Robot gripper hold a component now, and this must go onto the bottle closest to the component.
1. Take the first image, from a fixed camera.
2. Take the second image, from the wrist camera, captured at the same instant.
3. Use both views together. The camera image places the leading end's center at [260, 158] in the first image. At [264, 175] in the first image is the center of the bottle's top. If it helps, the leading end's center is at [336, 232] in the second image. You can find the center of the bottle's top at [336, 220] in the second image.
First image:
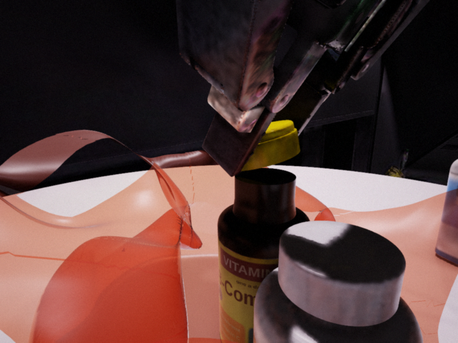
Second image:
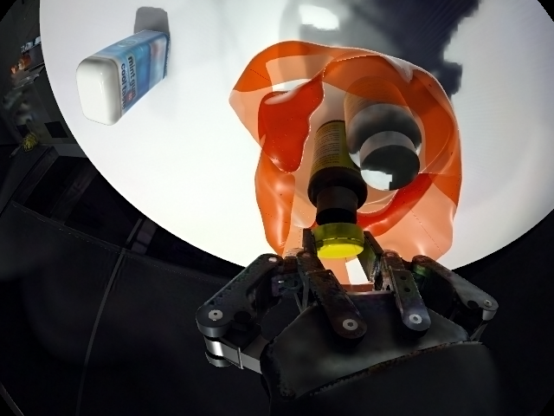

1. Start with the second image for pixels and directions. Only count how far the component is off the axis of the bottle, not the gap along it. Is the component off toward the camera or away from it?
away
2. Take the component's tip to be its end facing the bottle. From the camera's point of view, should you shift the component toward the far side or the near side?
The near side
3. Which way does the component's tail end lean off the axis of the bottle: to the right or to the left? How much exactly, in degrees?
6 degrees right
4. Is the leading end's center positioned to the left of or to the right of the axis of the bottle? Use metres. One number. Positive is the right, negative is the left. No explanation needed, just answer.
0.0005
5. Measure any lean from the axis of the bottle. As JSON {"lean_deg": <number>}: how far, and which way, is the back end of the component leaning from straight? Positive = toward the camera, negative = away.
{"lean_deg": -13}
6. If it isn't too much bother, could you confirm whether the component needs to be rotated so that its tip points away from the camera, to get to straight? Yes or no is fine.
Yes
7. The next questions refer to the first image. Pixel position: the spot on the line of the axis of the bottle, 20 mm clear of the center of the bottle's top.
[265, 136]
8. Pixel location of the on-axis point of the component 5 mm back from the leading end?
[258, 148]
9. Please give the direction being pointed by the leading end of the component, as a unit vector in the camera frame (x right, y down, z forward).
[0.25, 0.94, 0.23]
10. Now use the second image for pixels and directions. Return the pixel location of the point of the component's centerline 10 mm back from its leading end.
[337, 245]
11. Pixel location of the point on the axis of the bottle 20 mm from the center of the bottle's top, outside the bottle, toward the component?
[334, 244]
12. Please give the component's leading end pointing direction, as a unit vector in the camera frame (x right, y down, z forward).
[0.05, -0.90, 0.43]
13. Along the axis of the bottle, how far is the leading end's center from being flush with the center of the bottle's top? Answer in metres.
0.0089 m
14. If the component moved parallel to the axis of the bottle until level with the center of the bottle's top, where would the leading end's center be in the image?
[336, 222]
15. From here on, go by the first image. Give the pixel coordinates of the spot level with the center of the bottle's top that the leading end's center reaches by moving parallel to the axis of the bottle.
[260, 175]
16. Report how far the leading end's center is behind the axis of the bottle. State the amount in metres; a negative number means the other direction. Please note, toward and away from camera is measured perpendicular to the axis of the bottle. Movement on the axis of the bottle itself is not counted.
0.0006
